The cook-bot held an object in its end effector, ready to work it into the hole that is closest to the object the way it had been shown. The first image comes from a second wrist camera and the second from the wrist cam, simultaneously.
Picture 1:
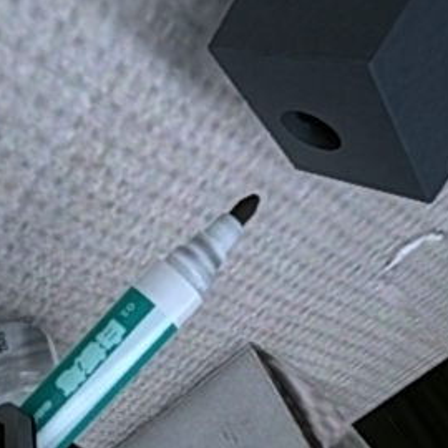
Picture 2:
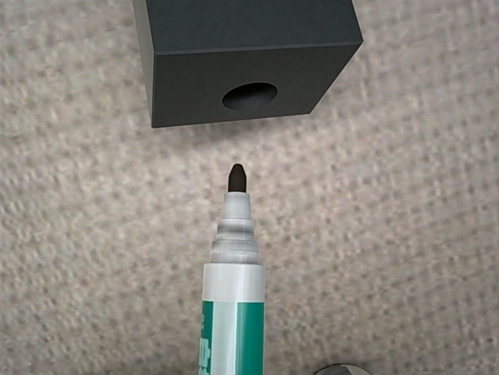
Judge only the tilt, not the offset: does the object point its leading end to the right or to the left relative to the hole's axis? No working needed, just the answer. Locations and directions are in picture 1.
right
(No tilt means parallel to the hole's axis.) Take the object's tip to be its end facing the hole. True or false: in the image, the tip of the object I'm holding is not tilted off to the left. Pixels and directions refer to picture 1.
True
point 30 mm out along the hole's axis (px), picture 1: [242, 240]
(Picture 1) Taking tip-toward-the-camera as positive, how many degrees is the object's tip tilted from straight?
-5.7 degrees
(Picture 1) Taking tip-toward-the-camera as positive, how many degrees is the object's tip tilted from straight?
-5.7 degrees
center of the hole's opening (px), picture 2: [249, 97]
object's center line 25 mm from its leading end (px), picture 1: [184, 274]
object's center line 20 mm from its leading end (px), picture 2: [235, 238]
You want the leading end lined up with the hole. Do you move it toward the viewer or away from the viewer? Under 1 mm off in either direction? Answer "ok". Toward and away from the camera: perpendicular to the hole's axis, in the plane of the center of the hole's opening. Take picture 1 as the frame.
away
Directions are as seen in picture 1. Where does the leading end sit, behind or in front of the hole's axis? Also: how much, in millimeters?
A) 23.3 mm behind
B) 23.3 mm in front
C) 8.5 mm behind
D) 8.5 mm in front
D
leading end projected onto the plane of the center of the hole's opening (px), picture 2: [224, 93]
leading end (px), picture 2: [238, 164]
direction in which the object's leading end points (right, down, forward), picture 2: [0.03, -0.98, 0.21]
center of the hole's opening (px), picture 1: [310, 131]
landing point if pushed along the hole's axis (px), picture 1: [308, 112]
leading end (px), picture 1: [257, 196]
